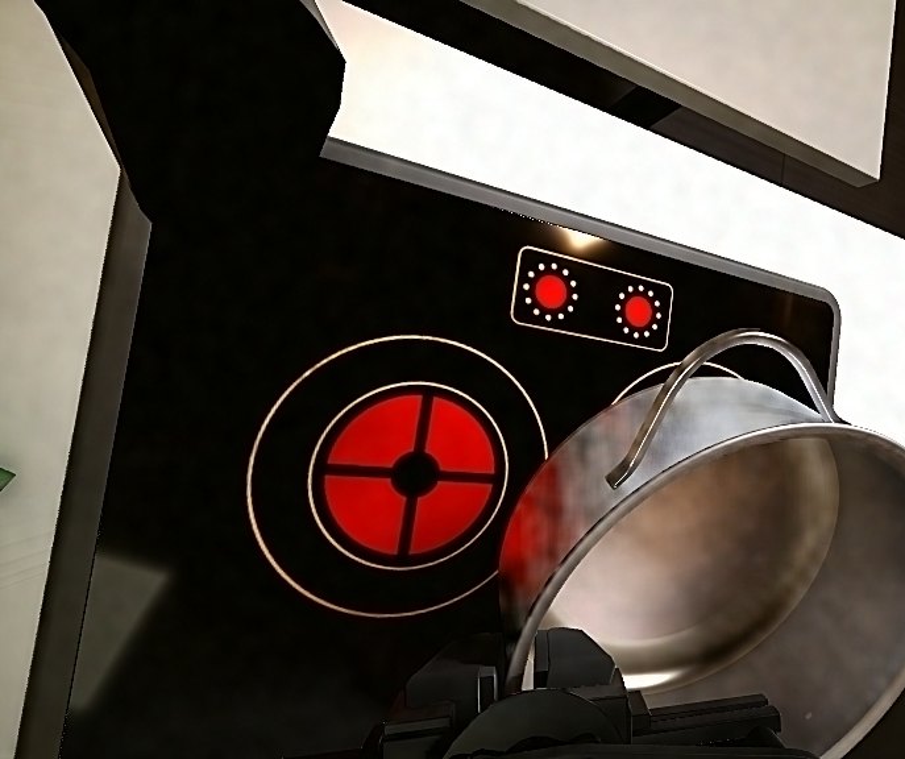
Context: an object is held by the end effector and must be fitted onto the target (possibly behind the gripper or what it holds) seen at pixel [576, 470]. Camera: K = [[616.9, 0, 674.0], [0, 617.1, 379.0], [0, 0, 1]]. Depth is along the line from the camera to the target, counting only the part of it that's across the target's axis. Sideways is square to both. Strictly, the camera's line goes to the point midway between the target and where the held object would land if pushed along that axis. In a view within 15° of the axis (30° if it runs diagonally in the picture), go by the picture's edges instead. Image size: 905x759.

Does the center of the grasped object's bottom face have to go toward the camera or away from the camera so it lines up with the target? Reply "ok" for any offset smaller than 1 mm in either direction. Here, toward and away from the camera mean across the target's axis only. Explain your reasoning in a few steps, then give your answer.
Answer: Leading end at x=675, y=532, target at x=576, y=470
Gap along the axis ≈ 52.7 mm
Pushed straight on, it lands at x=598, y=503
Its miss has a component of 32.4 px away from the camera
Scale that way ≈ 2.32 px/mm
Offset = 32.4 / 2.32 = 14.0 mm
Answer: toward
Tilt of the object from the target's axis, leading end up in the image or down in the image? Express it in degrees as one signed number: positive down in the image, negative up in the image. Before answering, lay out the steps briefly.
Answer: Leading end at x=675, y=532
50 mm back along its center line: x=752, y=645
If it were straight, that would be at x=787, y=574
The difference has a component of 79.3 px down in the image
At about 4.21 px/mm, that's 79.3 / 4.21 = 18.8 mm
Its tail end leans asin(18.8 / 50) = 22° that way, so its leading end points up in the image
Answer: -22
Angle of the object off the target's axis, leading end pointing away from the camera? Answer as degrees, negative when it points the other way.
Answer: 1
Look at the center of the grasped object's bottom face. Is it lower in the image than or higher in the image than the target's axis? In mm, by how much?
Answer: lower, 8.8 mm
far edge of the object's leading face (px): x=781, y=567
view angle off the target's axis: 26 deg
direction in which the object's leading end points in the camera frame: [-0.38, -0.35, 0.86]
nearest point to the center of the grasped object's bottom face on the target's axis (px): x=649, y=492
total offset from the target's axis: 16.5 mm
